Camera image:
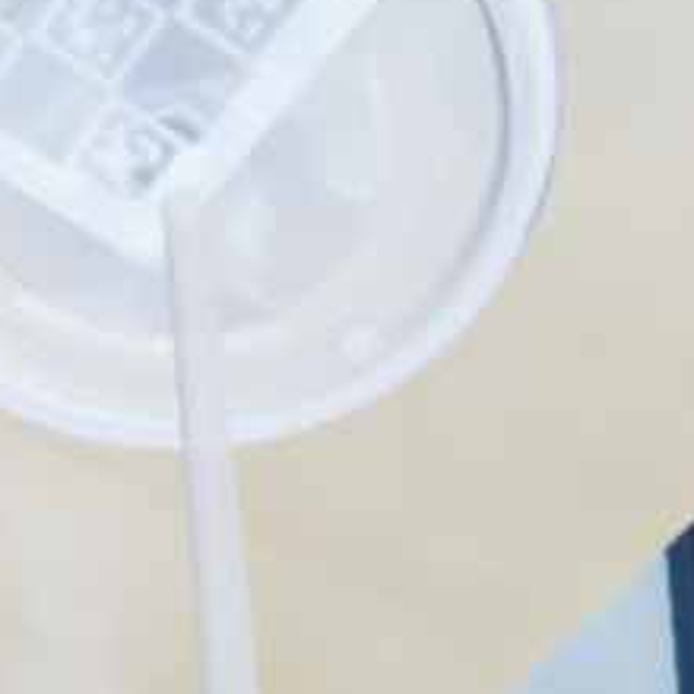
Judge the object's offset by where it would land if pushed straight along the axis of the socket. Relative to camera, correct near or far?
Near
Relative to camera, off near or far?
Far
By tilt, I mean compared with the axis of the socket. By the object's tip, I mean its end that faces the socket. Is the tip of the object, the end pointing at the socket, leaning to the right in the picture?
No
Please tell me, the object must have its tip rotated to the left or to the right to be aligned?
To the right.
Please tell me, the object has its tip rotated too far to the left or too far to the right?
Too far to the left.
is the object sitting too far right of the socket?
yes
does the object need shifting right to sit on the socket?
no
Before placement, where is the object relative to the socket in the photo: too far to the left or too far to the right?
It's too far to the right.
